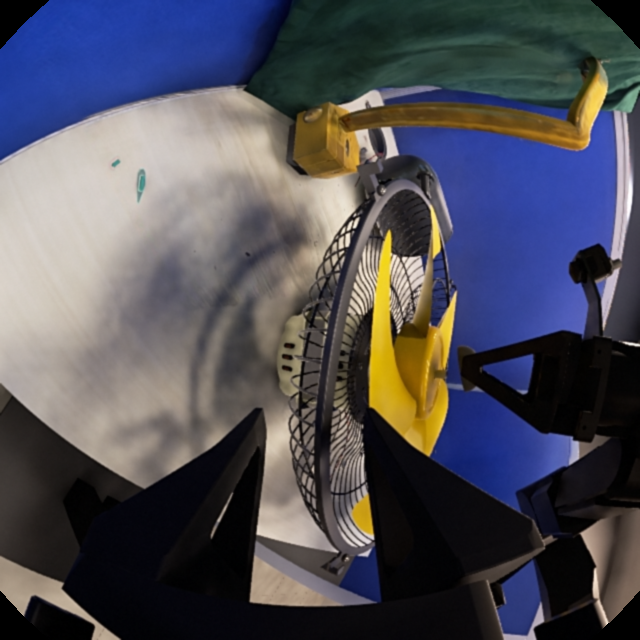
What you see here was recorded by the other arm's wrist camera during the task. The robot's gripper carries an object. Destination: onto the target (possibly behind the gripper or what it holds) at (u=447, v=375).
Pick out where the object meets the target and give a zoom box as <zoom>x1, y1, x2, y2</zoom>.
<zoom>420, 320, 520, 420</zoom>
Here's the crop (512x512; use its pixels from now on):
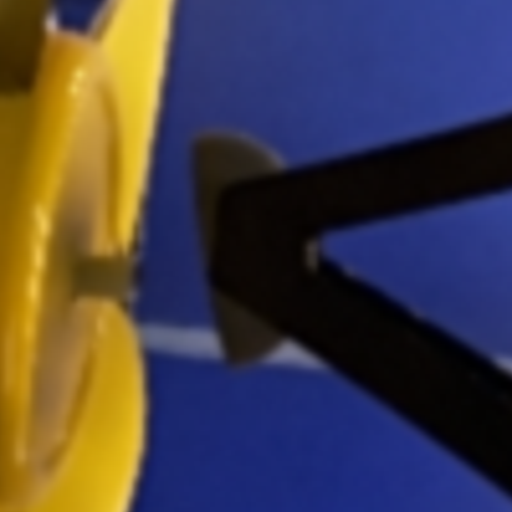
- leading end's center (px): (216,251)
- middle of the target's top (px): (138,281)
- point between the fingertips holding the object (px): (224,229)
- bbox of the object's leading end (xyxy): [191, 133, 238, 369]
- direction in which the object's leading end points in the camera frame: [-0.81, 0.23, 0.54]
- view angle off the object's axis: 83°
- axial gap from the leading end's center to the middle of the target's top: 11.8 mm
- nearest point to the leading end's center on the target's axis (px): (211,290)
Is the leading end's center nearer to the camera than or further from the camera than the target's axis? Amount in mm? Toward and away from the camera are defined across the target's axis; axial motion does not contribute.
Hard to tell from this view: somewhere between 11.0 mm nearer and 13.0 mm further. I'd look again from closer, or from another side.
